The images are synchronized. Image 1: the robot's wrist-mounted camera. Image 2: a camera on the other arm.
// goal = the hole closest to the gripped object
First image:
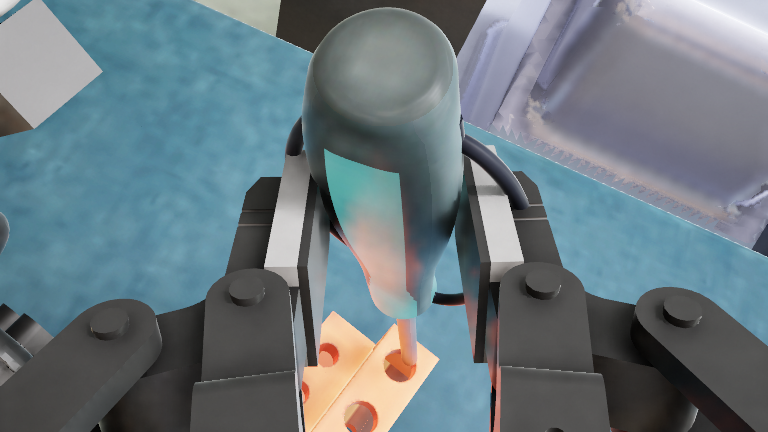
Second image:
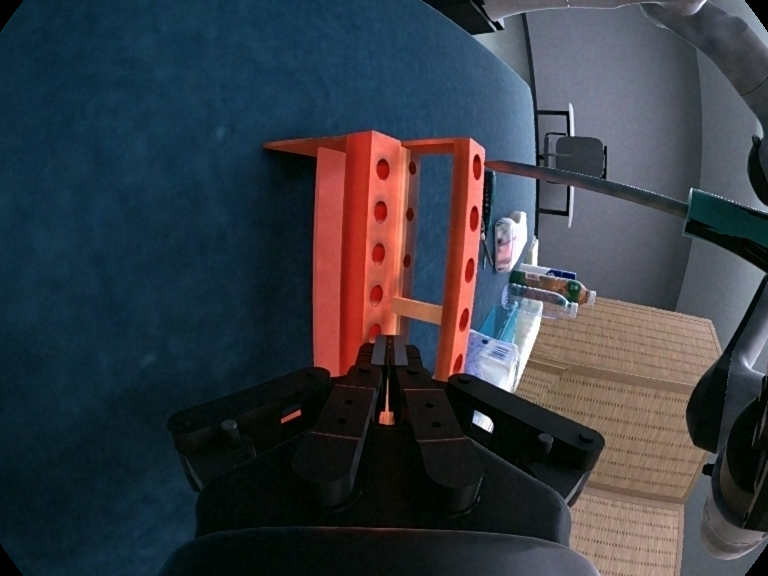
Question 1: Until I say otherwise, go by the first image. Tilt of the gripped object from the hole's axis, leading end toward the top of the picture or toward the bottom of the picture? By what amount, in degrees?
down, 1 deg
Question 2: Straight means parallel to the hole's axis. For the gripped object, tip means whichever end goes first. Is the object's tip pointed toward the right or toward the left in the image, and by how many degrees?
Toward the right, 15°
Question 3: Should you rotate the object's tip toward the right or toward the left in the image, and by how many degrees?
Toward the left, 15°
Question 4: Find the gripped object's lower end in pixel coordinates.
(410, 363)
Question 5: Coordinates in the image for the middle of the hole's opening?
(400, 365)
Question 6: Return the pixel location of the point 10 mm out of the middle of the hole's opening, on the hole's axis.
(406, 359)
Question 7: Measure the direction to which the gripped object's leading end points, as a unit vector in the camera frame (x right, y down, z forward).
[0.05, 0.39, 0.92]
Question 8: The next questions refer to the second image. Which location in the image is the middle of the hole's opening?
(477, 167)
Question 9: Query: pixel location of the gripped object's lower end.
(484, 163)
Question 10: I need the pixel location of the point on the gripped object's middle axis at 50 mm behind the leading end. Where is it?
(585, 182)
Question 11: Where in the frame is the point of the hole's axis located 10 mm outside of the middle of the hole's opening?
(497, 167)
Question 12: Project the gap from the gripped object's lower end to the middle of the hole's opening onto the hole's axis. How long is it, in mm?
3 mm
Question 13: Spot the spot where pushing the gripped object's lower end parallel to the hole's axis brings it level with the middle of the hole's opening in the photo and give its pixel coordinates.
(479, 163)
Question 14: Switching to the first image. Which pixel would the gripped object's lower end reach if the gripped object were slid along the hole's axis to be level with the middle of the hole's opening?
(408, 364)
